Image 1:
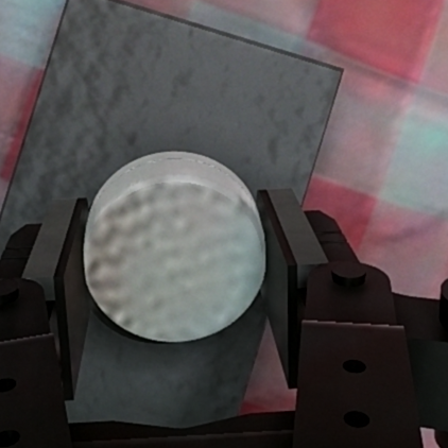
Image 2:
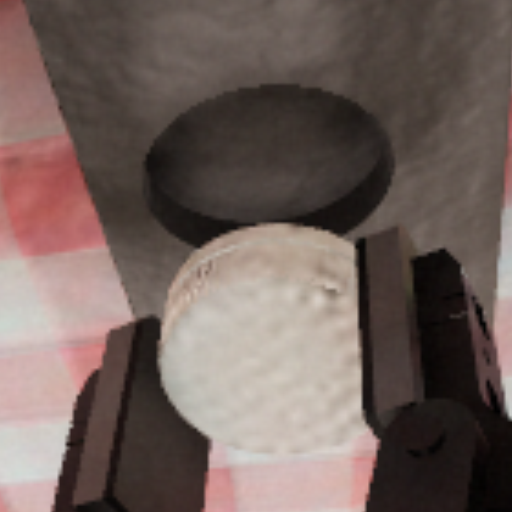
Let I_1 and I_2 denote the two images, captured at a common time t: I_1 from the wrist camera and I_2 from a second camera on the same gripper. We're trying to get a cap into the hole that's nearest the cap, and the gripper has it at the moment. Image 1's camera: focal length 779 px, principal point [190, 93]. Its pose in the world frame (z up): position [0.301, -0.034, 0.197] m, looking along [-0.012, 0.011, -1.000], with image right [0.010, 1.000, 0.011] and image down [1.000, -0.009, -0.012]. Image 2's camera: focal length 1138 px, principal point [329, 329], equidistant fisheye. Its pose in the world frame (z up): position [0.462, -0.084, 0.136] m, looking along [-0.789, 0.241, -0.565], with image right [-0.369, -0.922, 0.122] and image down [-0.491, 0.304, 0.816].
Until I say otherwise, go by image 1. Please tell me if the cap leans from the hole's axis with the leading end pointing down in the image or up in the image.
up

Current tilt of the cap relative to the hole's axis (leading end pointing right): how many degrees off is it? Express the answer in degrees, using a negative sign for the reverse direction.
-2

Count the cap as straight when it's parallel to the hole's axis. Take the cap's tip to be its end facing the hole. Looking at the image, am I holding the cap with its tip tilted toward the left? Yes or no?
Yes

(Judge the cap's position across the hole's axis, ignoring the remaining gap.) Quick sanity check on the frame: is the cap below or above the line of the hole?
Above
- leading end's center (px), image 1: [173, 232]
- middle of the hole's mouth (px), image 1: [159, 257]
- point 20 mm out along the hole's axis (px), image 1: [156, 276]
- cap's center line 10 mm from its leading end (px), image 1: [174, 255]
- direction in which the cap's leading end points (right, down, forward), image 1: [-0.04, -0.27, 0.96]
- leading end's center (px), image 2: [282, 317]
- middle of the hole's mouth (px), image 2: [268, 178]
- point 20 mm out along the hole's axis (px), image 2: [281, 278]
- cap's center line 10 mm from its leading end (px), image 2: [280, 362]
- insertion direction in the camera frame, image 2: [-0.12, -0.82, 0.57]
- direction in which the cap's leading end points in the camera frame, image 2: [0.01, -0.66, 0.76]
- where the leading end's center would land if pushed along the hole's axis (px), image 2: [270, 218]
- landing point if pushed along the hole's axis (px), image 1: [174, 218]

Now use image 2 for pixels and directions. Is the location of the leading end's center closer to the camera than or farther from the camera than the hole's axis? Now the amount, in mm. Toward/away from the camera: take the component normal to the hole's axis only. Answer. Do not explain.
farther, 9.7 mm

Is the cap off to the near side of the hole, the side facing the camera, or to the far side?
far

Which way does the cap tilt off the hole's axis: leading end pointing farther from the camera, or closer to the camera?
farther

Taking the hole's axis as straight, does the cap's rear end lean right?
no

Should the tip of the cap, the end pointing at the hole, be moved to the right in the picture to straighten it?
No
